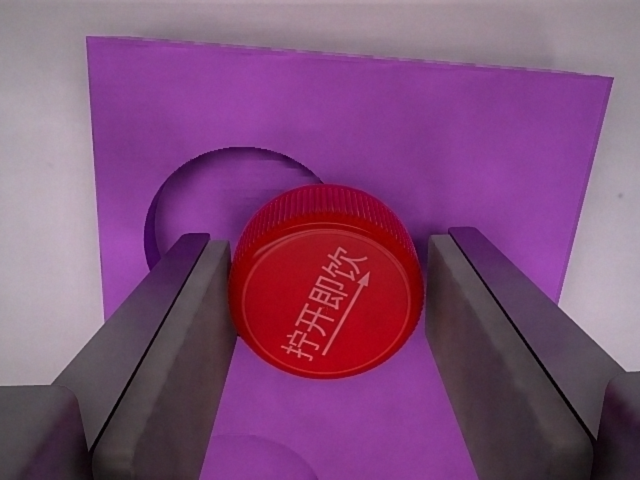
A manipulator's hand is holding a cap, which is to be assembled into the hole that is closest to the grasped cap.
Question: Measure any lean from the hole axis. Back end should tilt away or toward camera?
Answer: toward
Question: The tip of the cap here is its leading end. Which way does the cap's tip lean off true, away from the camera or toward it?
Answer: Toward
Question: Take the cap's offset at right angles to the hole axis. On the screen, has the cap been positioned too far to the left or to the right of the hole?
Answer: It has been positioned too far to the right.
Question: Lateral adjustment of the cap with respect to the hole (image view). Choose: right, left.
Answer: Left
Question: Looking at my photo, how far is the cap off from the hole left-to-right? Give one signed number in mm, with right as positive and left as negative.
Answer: +14 mm
